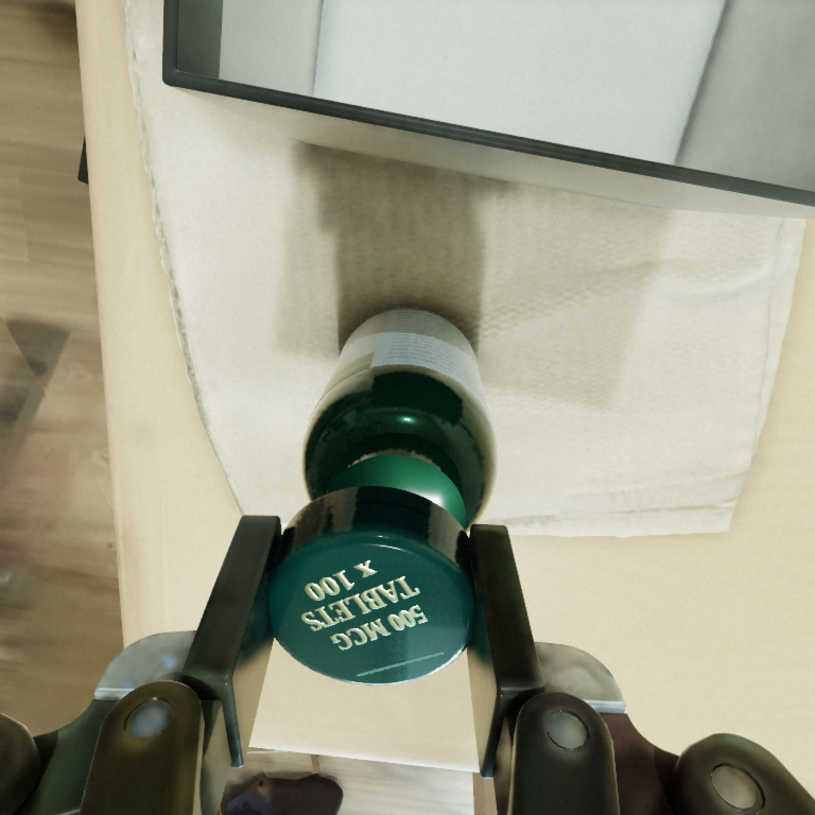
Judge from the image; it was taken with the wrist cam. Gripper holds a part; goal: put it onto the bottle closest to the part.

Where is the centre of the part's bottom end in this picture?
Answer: (376, 563)
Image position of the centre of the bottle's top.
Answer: (394, 519)
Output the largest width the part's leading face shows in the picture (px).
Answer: 196
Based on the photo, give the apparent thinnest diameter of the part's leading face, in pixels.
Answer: 146
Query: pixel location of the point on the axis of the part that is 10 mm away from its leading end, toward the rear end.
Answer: (372, 601)
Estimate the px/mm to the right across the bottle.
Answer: 4.7
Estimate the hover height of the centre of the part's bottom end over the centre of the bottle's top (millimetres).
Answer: 7
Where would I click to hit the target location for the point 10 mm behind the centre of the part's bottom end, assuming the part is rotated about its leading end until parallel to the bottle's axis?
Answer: (372, 596)
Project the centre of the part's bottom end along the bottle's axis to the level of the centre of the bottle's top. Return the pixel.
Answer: (379, 543)
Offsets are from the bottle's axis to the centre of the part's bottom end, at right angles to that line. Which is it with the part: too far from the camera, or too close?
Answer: Too far from the camera, 6 mm.
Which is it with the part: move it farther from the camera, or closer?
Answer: Move it closer to the camera, 6 mm.
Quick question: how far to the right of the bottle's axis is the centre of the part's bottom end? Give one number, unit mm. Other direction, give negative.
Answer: -3
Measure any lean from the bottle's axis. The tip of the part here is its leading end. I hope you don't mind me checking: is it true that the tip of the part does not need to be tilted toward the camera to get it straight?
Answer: Yes
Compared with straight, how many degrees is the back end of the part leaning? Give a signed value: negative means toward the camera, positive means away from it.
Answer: +7°
